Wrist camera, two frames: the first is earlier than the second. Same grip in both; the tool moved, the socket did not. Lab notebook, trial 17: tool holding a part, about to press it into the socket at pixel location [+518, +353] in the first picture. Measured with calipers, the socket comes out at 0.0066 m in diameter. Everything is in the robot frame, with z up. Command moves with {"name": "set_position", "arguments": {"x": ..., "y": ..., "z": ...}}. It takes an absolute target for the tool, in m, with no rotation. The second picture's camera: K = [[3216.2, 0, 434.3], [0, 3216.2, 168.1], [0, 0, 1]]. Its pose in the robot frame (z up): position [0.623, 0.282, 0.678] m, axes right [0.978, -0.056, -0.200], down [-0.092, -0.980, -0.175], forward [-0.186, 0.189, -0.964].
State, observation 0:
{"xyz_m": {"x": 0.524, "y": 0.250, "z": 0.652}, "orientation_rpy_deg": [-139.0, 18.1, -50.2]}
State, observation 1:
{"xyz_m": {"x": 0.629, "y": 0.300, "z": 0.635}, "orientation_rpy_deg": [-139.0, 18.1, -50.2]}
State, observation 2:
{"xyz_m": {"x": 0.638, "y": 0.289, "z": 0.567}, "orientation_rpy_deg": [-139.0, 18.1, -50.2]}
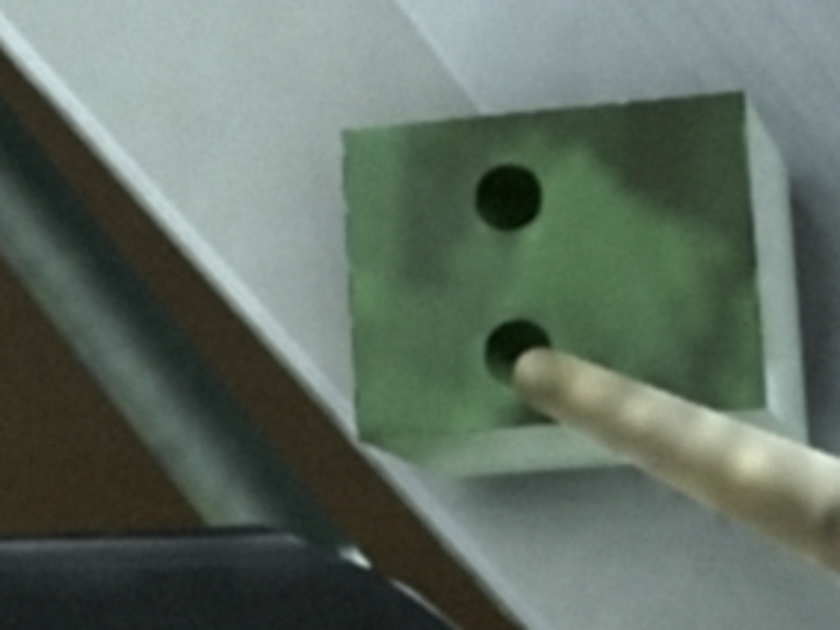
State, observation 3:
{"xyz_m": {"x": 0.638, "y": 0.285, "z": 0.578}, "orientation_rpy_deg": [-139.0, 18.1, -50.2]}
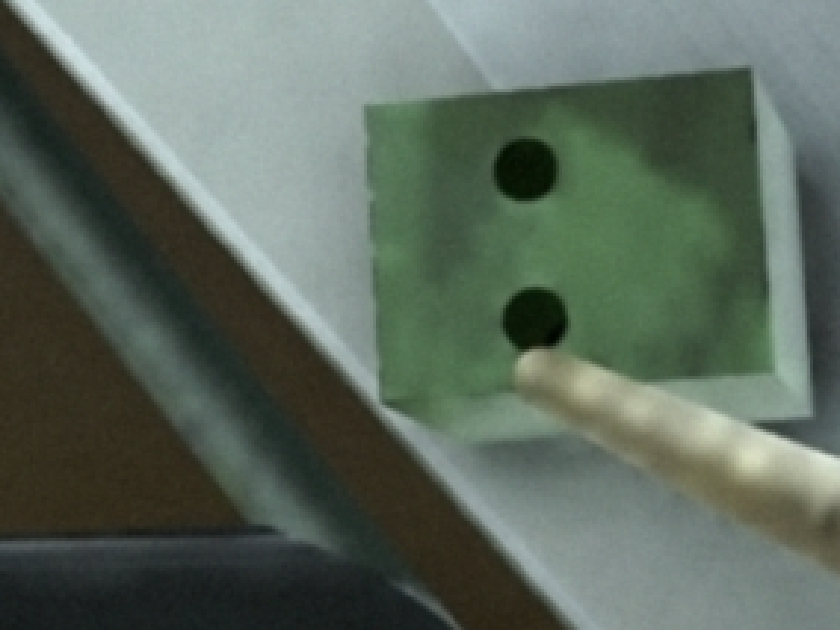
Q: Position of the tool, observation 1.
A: {"x": 0.629, "y": 0.300, "z": 0.635}
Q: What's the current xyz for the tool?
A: {"x": 0.638, "y": 0.285, "z": 0.578}
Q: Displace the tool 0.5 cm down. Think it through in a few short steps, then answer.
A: Now at {"x": 0.638, "y": 0.285, "z": 0.578}
Move by {"x": 0.000, "y": 0.000, "z": -0.005}
x: 0.638 + 0.000 = 0.638
y: 0.285 + 0.000 = 0.285
z: 0.578 - 0.005 = 0.573
Final answer: {"name": "set_position", "arguments": {"x": 0.638, "y": 0.285, "z": 0.573}}
